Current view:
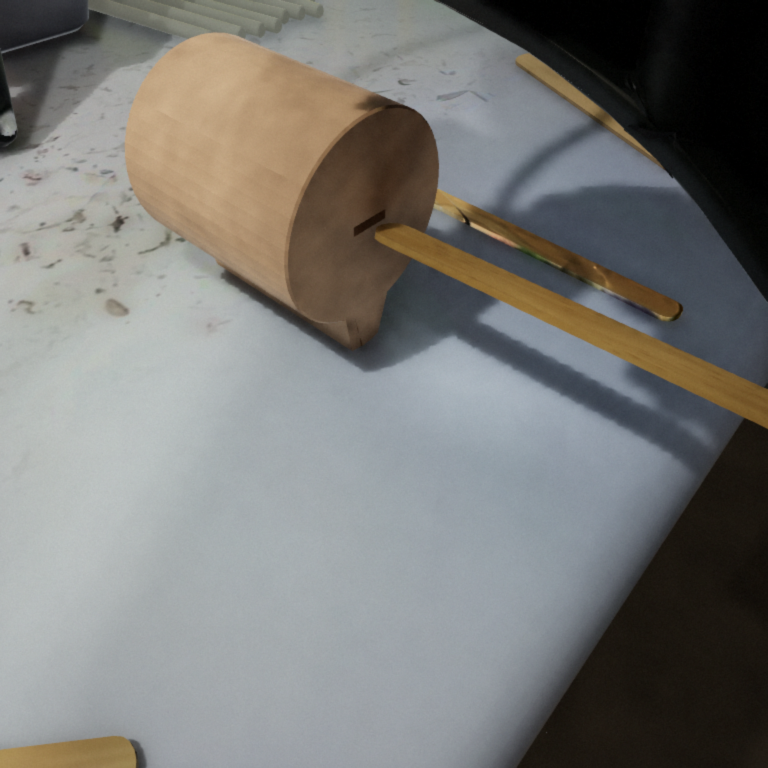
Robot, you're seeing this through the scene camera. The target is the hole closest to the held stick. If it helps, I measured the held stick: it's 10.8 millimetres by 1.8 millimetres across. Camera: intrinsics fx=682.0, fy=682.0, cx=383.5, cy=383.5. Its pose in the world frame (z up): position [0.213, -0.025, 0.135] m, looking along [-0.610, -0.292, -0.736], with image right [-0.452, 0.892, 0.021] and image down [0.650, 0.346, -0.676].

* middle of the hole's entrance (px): (369, 222)
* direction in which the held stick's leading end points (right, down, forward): [-0.77, -0.46, 0.45]
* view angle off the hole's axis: 57°
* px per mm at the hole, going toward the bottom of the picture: 4.1
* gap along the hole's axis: 3.3 mm
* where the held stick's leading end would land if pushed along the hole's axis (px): (370, 222)

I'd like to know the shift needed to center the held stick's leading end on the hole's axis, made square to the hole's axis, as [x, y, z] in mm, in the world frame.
[0.4, -0.1, 0.2]

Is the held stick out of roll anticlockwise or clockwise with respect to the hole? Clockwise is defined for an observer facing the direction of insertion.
clockwise

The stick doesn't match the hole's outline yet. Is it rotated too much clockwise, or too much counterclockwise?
It's rotated too much clockwise.

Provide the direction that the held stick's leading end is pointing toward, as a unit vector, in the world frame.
[-0.22, -0.97, -0.03]

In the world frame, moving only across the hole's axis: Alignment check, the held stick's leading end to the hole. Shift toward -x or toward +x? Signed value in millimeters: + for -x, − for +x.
-0.4

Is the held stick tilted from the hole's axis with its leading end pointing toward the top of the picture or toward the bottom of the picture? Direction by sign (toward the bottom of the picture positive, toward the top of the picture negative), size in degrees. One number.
+2
